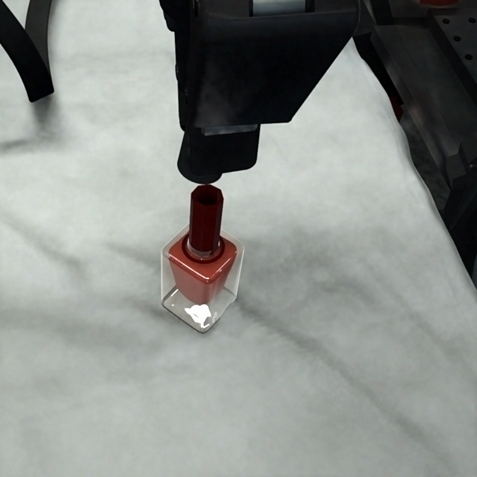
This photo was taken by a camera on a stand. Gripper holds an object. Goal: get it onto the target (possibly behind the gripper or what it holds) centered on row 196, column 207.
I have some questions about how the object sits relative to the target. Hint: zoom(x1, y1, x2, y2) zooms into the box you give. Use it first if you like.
zoom(160, 140, 260, 240)
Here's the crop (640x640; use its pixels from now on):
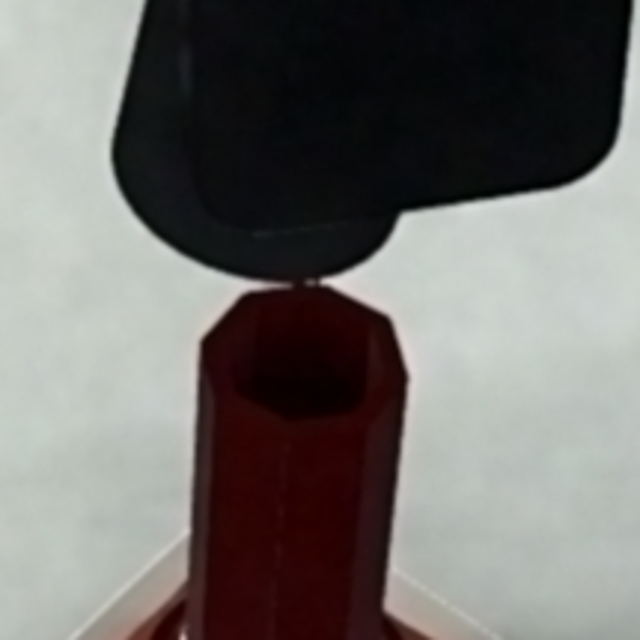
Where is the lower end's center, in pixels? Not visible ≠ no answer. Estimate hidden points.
(256, 176)
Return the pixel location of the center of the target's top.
(304, 359)
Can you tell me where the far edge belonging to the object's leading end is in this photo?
(264, 72)
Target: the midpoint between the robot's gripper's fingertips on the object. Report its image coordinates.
(370, 21)
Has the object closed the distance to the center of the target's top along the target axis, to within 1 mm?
no
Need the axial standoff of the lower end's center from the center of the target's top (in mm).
16.1 mm
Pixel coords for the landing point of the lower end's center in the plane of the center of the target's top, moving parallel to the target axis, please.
(245, 364)
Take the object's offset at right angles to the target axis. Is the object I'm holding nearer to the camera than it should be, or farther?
It's nearer than it should be.
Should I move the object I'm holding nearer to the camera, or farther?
I should move it farther.
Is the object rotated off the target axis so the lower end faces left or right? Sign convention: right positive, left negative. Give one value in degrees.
-8.6
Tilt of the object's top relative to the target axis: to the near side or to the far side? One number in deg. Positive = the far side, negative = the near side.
1.4
